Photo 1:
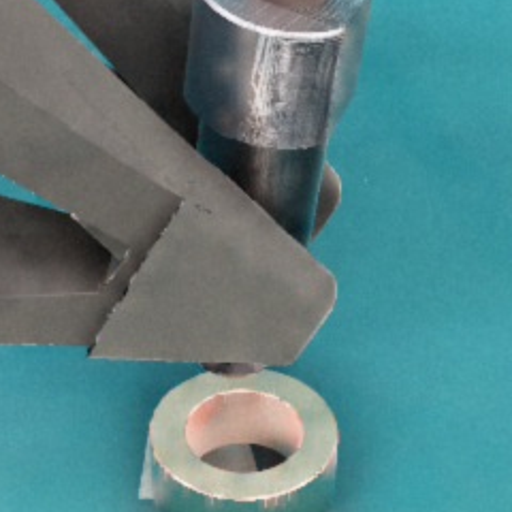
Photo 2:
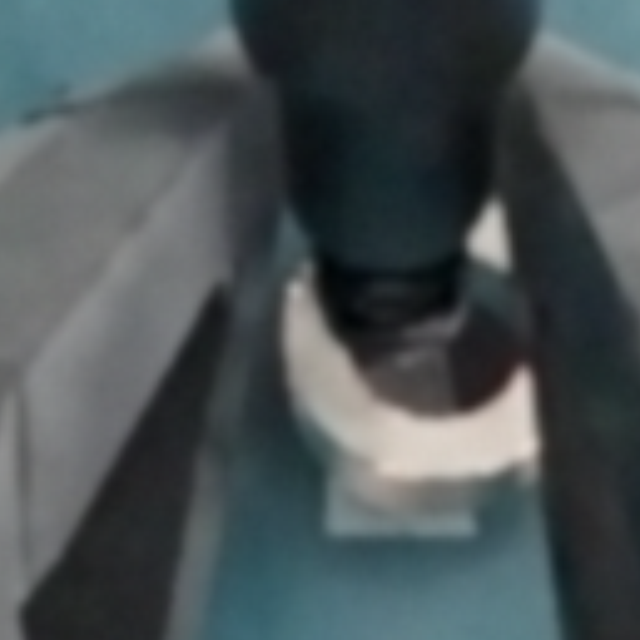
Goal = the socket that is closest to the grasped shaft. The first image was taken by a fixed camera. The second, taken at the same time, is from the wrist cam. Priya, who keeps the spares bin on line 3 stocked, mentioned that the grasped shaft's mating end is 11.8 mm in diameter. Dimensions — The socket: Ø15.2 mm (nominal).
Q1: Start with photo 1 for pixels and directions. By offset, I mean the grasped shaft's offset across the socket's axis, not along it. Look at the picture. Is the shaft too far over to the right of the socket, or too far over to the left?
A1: left

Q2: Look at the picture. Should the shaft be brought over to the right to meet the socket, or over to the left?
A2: right

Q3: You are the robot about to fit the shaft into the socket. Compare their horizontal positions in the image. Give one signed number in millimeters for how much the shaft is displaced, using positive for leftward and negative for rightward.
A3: +2 mm

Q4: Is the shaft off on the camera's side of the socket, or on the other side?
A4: the other side

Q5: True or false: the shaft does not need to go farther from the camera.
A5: True

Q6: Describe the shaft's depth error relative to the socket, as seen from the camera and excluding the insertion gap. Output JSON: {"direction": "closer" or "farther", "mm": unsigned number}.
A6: {"direction": "farther", "mm": 4}

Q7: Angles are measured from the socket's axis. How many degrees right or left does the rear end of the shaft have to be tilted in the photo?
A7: 6° left.

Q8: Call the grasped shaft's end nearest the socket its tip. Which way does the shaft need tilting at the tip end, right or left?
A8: Right
